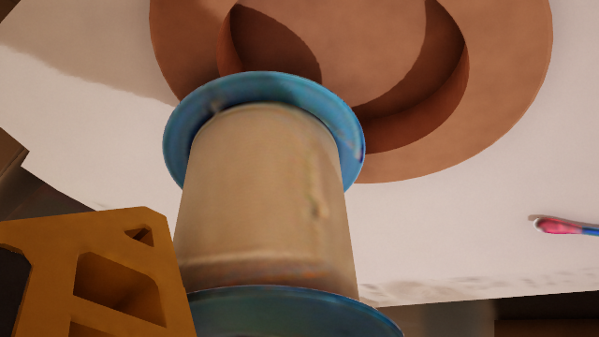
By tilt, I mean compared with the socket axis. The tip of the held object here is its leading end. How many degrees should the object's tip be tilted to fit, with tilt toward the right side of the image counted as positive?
9°
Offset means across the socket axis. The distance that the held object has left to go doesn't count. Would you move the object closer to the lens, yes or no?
Yes
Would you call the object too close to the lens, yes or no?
No
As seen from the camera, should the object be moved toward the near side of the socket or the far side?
near
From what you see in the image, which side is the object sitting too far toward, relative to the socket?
The left
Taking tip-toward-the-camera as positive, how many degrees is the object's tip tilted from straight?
-12 degrees
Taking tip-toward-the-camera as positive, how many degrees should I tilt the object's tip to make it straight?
12 degrees
